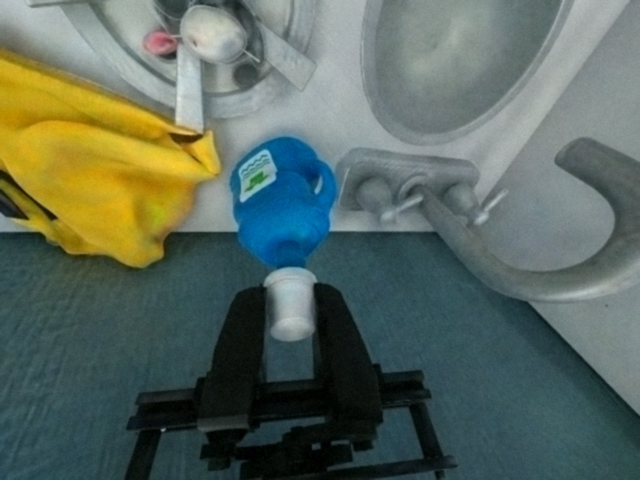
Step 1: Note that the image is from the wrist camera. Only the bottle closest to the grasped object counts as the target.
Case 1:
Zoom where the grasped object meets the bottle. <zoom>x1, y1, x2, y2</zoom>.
<zoom>220, 230, 350, 360</zoom>
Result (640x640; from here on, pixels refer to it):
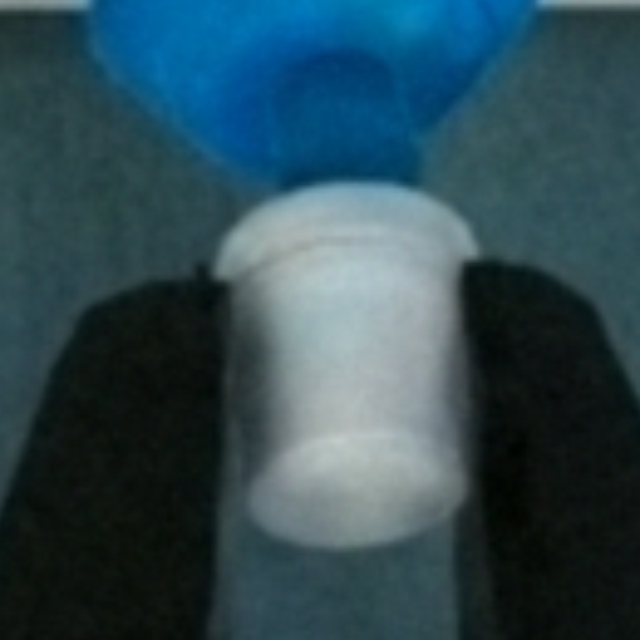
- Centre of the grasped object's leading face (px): (348, 262)
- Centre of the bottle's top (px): (351, 180)
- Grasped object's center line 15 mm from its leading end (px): (354, 401)
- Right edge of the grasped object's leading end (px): (476, 247)
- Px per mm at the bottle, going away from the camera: 6.2
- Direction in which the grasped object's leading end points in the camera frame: [-0.12, -0.68, 0.72]
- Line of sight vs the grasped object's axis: 53 degrees
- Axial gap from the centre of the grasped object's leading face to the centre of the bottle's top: 12.5 mm
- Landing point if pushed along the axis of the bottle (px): (330, 167)
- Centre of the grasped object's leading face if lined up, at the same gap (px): (370, 275)

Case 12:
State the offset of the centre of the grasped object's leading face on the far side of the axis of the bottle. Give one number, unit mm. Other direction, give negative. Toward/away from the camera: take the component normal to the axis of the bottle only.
-2.7

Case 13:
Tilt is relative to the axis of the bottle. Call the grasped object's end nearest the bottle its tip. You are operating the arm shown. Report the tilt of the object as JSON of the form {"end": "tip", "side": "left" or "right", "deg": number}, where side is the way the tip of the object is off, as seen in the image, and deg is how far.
{"end": "tip", "side": "right", "deg": 6}

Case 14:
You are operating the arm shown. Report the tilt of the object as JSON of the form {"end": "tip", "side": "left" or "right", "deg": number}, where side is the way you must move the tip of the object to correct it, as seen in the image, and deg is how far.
{"end": "tip", "side": "left", "deg": 6}
